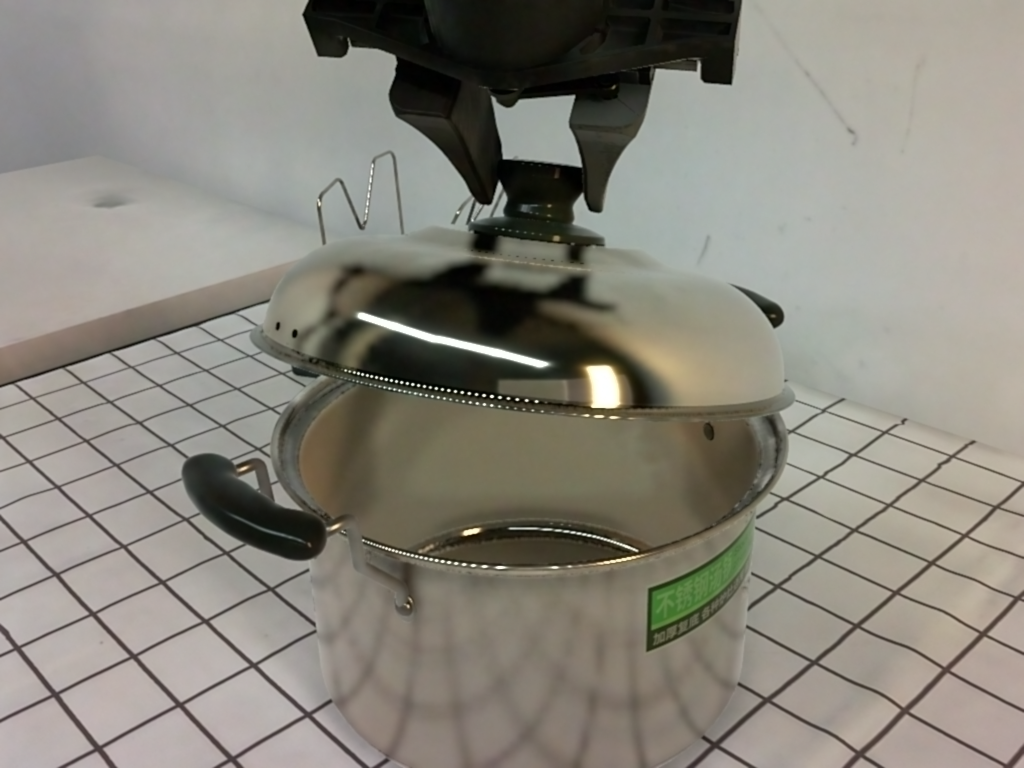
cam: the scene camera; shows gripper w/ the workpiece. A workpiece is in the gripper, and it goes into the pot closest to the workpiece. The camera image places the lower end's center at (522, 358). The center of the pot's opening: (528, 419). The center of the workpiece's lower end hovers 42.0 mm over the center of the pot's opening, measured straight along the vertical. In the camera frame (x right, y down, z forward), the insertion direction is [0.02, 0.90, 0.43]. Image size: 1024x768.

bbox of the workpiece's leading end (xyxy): [249, 315, 793, 423]
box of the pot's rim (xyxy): [278, 325, 781, 562]
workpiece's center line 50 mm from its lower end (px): (537, 235)
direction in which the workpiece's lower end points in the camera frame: [-0.11, 0.98, 0.18]
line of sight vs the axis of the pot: 63 degrees
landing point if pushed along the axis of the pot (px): (524, 449)

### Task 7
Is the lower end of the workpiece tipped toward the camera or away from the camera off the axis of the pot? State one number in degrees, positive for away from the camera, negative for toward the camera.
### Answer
-15

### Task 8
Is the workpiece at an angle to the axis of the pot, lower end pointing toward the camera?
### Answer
yes

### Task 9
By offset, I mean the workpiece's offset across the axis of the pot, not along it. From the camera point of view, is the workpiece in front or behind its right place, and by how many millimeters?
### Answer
In front, 27.7 mm

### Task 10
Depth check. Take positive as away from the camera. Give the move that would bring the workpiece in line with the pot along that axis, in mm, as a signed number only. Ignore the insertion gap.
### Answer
+27.7
